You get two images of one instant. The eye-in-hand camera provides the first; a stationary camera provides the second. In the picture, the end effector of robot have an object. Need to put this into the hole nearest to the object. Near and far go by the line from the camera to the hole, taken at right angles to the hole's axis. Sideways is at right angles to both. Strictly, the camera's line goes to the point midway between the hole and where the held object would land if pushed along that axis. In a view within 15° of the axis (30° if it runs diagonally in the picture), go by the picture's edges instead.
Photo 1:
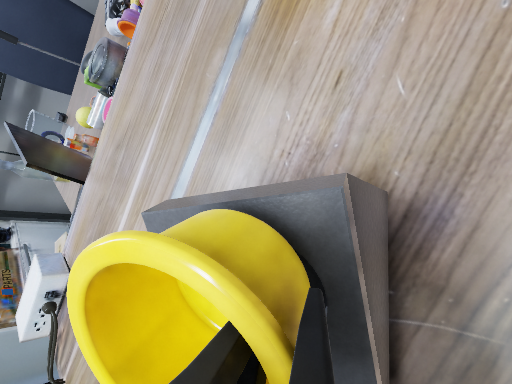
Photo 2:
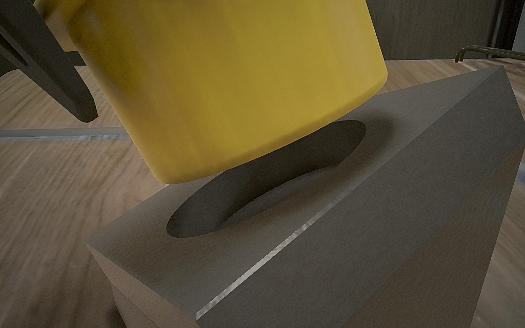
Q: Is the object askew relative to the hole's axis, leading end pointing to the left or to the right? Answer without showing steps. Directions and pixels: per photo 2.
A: Left

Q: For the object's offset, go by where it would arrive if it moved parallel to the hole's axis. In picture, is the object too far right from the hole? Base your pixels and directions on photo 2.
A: Yes

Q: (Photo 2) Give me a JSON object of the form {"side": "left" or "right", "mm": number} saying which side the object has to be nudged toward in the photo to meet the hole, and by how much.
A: {"side": "left", "mm": 8.2}

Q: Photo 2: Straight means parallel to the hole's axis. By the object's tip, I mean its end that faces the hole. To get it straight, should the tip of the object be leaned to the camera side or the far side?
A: Lean it 2° to the far side.

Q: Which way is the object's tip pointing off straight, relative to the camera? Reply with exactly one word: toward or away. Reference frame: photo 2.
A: toward

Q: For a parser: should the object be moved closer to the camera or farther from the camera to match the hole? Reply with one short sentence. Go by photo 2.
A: It should be moved farther from the camera.

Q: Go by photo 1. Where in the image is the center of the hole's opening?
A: (256, 295)

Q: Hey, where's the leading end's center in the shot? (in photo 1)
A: (237, 278)

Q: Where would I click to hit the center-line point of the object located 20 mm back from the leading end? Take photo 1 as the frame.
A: (213, 308)

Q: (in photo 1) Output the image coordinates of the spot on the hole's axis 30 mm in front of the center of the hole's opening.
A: (230, 341)

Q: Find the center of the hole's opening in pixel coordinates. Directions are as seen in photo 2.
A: (263, 172)

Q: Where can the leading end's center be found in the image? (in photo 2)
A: (271, 129)

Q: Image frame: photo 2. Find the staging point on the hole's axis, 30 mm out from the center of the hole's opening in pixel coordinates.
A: (217, 89)

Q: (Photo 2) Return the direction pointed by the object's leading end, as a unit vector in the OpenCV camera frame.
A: [0.41, 0.89, 0.20]

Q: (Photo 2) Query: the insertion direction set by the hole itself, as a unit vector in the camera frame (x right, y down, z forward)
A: [0.46, 0.86, 0.22]

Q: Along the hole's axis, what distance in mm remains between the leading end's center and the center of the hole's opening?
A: 13.9 mm

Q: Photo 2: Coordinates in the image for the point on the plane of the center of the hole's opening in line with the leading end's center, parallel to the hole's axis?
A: (294, 172)

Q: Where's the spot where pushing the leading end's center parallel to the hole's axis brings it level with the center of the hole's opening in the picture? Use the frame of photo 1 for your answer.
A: (248, 261)

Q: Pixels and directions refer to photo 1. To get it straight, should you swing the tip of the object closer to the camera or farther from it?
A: farther

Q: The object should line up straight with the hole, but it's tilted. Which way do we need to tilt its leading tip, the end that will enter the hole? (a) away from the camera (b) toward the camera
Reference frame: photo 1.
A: a
